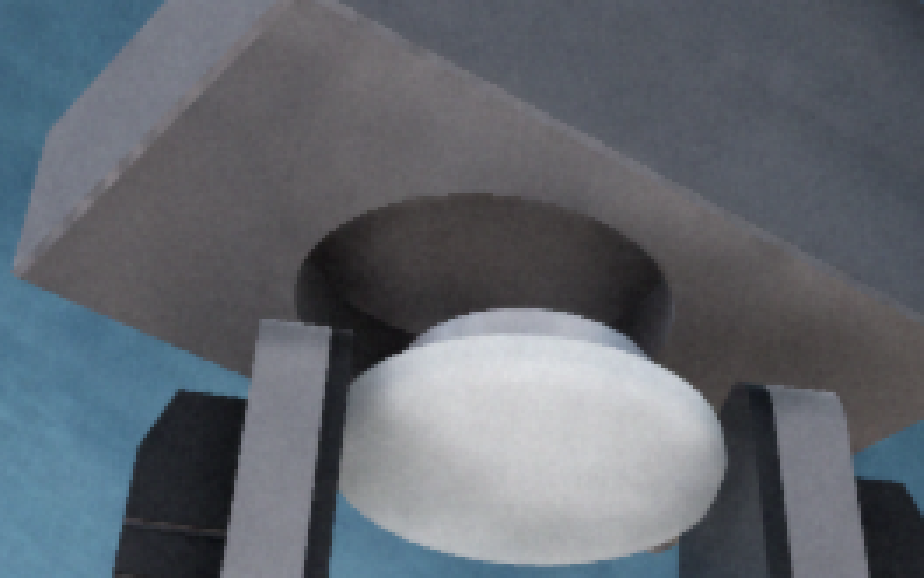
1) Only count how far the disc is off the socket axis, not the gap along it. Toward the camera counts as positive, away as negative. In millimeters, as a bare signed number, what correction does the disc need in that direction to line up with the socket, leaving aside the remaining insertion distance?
-5.4
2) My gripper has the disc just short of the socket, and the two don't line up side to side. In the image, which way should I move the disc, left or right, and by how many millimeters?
Left, 3.7 mm
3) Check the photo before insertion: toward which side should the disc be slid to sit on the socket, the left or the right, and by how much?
The left, 3.7 mm
